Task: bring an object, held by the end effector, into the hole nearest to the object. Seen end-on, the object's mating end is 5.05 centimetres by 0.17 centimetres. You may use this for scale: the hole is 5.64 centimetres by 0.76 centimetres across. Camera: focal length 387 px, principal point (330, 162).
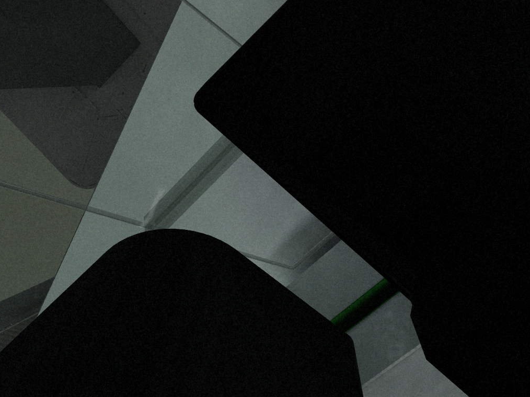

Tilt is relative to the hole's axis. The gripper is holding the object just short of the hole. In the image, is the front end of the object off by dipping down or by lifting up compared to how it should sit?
up
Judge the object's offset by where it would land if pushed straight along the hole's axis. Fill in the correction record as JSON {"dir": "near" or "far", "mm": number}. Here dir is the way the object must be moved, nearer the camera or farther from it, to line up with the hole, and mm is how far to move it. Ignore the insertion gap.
{"dir": "far", "mm": 3.3}
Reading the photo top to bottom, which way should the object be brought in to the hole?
Toward the bottom
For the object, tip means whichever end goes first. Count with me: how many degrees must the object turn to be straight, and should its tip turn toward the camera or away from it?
16 degrees, toward the camera.
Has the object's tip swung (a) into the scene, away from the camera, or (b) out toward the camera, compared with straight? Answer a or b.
a
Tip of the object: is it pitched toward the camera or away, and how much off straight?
Away, 16°
